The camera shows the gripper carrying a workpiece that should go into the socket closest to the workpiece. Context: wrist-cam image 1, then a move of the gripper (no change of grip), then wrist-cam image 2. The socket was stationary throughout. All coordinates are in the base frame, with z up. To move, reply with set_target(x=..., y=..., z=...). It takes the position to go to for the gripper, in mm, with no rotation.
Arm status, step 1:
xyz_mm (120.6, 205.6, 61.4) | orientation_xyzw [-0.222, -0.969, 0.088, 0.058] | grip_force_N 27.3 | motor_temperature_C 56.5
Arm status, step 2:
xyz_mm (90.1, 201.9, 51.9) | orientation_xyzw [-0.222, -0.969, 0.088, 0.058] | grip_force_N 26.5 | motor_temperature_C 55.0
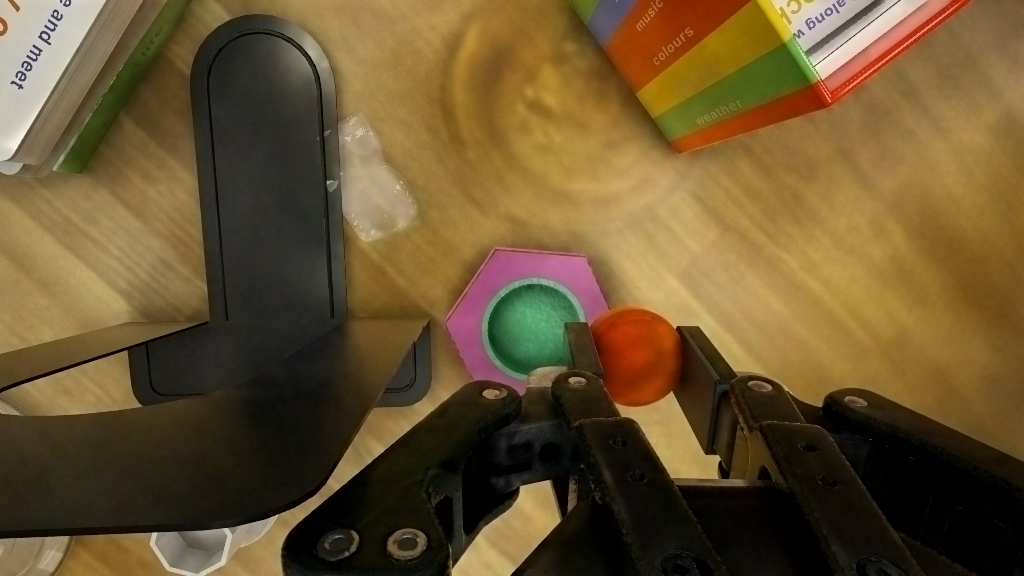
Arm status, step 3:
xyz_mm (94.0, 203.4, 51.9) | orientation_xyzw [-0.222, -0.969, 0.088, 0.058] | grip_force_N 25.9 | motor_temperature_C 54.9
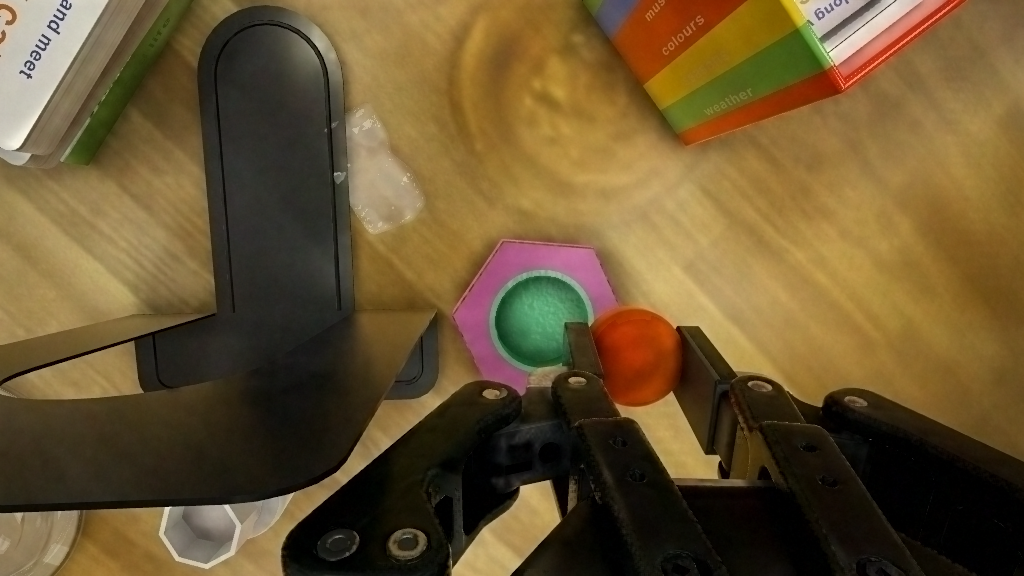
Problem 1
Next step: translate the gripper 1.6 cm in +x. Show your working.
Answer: Now at (94.0, 203.4, 51.9)
Move by (16.0, 0.0, 0.0)
x: 94.0 + 16.0 = 110.0
y: 203.4 + 0.0 = 203.4
z: 51.9 + 0.0 = 51.9
=> set_target(x=110.0, y=203.4, z=51.9)

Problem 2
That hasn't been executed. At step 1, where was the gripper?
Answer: (120.6, 205.6, 61.4)

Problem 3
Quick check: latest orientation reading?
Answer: [-0.222, -0.969, 0.088, 0.058]
